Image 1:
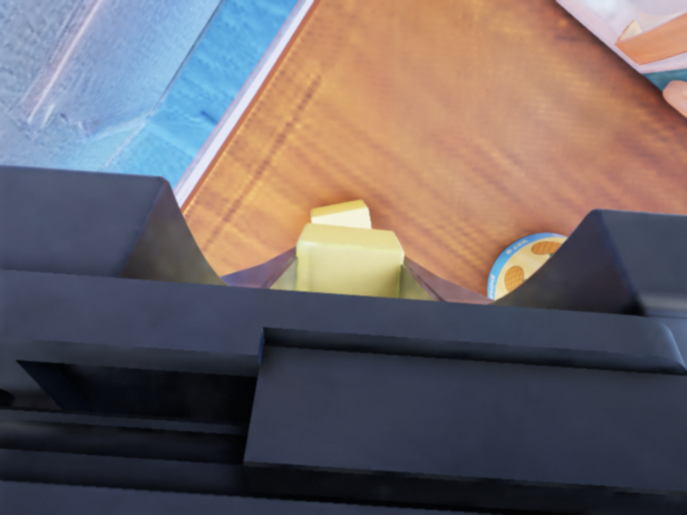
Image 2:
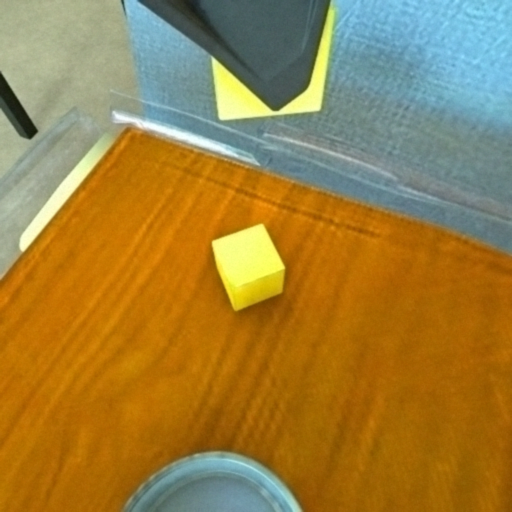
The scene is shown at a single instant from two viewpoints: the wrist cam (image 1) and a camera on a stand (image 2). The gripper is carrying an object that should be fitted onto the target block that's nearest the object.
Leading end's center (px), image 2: (264, 87)
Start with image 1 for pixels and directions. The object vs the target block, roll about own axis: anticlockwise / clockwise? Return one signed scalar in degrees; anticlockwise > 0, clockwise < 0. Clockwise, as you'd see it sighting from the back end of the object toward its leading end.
-15
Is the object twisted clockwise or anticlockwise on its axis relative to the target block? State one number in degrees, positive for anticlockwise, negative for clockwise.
-15
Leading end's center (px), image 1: (346, 272)
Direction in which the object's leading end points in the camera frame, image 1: [0.00, -0.23, 0.97]
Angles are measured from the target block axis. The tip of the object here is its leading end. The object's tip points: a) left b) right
b
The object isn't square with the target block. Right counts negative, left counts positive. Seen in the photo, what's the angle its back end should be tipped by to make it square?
-4°
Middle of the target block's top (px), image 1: (344, 239)
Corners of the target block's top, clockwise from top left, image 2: (210, 240), (262, 222), (286, 268), (231, 289)
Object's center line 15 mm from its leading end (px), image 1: (346, 285)
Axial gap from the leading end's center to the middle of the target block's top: 93 mm
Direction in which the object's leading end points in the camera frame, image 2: [0.01, 0.55, 0.83]
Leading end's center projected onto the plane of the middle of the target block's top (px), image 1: (332, 221)
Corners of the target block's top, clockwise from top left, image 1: (310, 217), (368, 206), (377, 261), (321, 271)
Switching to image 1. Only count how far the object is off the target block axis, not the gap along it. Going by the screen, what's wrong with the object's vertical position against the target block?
It's high
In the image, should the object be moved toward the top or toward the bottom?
Bottom
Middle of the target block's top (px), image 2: (247, 254)
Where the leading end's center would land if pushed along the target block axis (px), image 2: (263, 240)
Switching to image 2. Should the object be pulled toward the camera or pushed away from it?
pulled
